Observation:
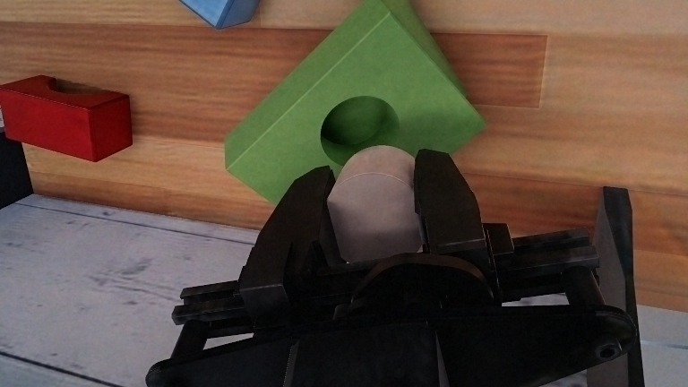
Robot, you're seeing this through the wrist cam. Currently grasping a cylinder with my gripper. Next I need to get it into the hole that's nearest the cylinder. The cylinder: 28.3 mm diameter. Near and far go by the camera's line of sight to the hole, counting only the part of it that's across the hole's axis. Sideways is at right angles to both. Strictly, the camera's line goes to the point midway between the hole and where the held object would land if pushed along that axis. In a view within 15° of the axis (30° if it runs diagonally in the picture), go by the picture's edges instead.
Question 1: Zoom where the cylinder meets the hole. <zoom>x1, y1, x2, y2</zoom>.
<zoom>230, 50, 510, 330</zoom>
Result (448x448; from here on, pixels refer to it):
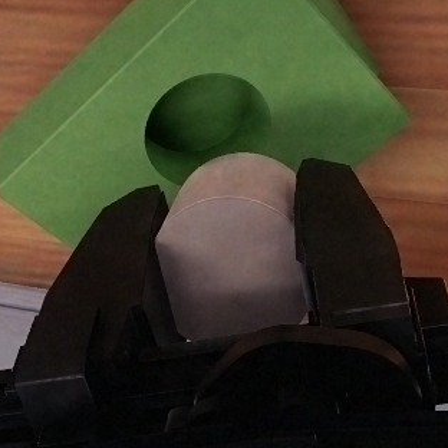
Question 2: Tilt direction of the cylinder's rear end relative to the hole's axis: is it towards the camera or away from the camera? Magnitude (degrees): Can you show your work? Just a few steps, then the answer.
Leading end at (244, 221)
20 mm back along its center line: (235, 257)
If it were straight, that would be at (272, 283)
The difference has a component of 31.6 px towards the camera
At about 4.28 px/mm, that's 31.6 / 4.28 = 7.4 mm
Its rear end leans asin(7.4 / 20) = 22° that way, so its leading end points away from the camera
Final answer: Towards, 22 degrees
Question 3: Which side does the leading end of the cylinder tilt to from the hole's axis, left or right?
Right
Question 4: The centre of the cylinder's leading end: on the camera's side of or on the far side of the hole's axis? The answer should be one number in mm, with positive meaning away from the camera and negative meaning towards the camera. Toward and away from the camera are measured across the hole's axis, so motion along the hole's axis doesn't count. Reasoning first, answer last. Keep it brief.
Leading end at (244, 221), hole at (208, 133)
Gap along the axis ≈ 32.1 mm
Pushed straight in, it lands at (208, 143)
Its miss has a component of 9.2 px away from the camera
Scale that way ≈ 3.78 px/mm
Offset = 9.2 / 3.78 = 2.4 mm
Final answer: 2.4
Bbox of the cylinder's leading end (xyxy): [174, 152, 316, 287]
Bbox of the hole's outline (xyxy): [144, 73, 271, 188]
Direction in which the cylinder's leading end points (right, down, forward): [0.14, -0.33, 0.93]
